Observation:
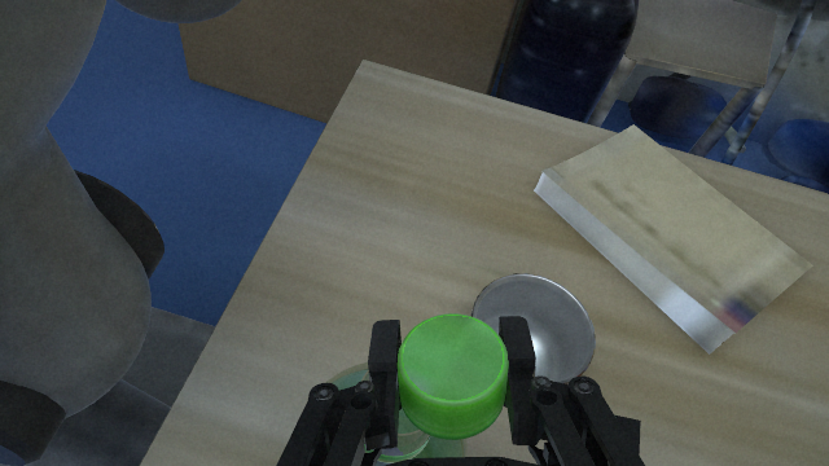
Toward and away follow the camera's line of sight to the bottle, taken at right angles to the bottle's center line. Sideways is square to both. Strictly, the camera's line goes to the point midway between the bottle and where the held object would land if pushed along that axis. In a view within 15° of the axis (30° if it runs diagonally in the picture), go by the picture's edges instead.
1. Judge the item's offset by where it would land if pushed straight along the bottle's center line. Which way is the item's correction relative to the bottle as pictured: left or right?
Left
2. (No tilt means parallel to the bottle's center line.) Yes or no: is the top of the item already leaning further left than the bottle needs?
yes
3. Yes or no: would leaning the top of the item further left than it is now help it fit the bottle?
no
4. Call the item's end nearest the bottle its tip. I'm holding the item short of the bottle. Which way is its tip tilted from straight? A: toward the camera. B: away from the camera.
A
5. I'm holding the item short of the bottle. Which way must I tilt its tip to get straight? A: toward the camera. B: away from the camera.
B
